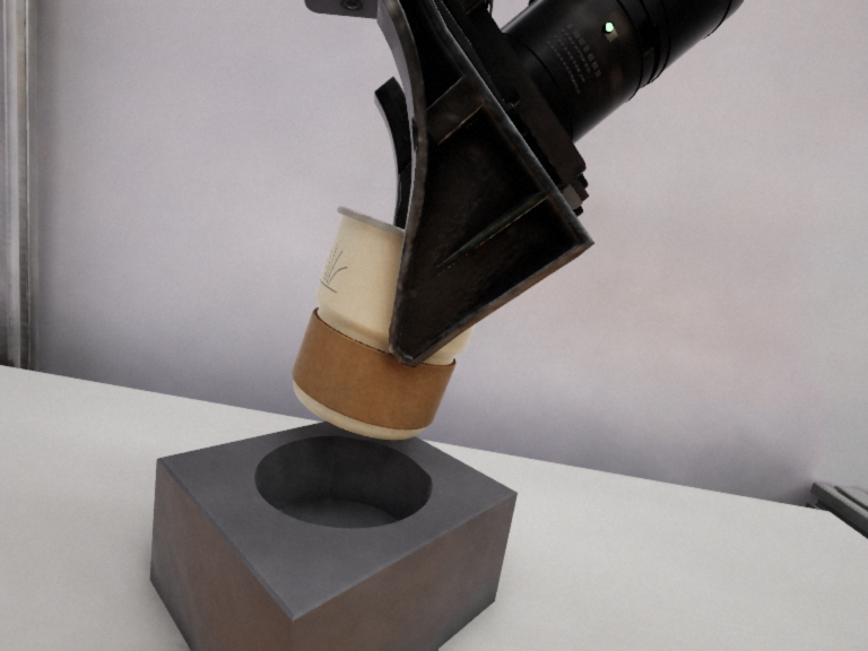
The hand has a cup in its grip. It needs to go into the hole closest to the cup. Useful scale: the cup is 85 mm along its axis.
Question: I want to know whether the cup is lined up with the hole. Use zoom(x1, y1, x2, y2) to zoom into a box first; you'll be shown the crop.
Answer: zoom(130, 290, 490, 650)
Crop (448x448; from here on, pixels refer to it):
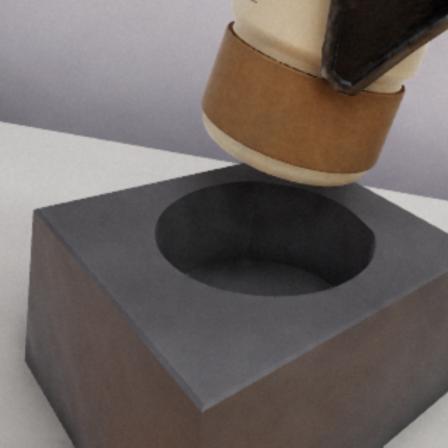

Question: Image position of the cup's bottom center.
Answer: [284, 146]

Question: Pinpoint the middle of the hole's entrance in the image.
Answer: [269, 228]

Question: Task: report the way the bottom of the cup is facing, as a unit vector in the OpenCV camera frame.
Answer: [-0.36, 0.92, 0.14]

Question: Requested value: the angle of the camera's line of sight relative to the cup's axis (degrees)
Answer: 69°

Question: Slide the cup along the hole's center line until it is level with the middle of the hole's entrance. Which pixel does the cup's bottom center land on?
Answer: [278, 188]

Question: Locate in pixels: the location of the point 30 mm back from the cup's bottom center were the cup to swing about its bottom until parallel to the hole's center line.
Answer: [294, 70]

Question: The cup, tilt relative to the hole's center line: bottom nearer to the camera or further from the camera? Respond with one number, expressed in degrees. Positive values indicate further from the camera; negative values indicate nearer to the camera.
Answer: 0

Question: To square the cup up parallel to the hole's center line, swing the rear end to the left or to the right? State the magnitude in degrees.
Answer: left, 12°

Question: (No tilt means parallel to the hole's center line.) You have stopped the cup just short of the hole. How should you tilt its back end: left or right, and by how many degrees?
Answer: Left, 12°

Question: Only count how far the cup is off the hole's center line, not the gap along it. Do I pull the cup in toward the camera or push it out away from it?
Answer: Pull it in toward the camera, 31 mm.

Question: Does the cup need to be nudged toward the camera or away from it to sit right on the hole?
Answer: Toward it
